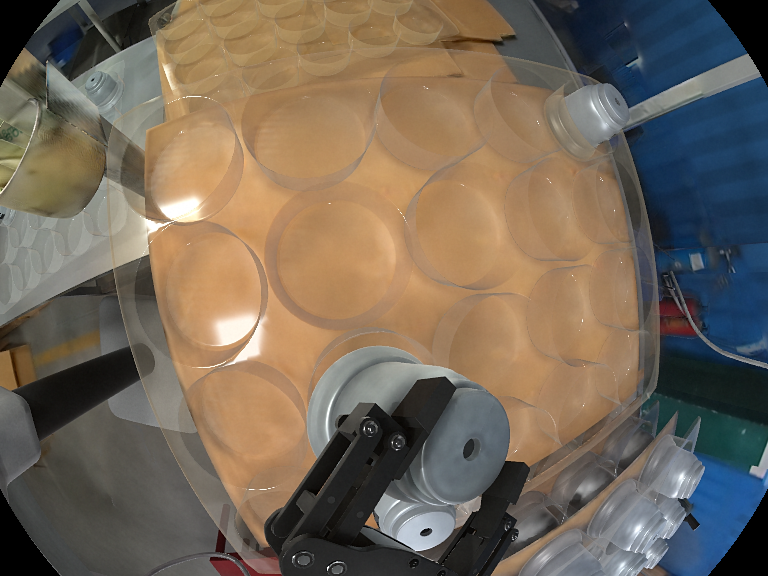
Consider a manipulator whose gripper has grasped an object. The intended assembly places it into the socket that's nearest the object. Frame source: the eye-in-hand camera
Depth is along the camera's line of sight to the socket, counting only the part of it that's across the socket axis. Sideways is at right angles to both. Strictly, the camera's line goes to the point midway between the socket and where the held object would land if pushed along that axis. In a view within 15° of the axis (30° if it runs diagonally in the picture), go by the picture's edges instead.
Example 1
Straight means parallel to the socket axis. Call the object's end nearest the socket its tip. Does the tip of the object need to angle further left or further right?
Further right

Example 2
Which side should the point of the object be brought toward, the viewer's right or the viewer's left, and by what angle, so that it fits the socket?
The viewer's right, 20°

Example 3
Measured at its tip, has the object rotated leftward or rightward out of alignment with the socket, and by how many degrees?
Leftward, 20°

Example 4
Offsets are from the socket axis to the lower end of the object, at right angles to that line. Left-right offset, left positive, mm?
5 mm

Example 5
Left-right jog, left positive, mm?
-5 mm

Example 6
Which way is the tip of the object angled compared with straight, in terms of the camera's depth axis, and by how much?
Away from the camera, 6°
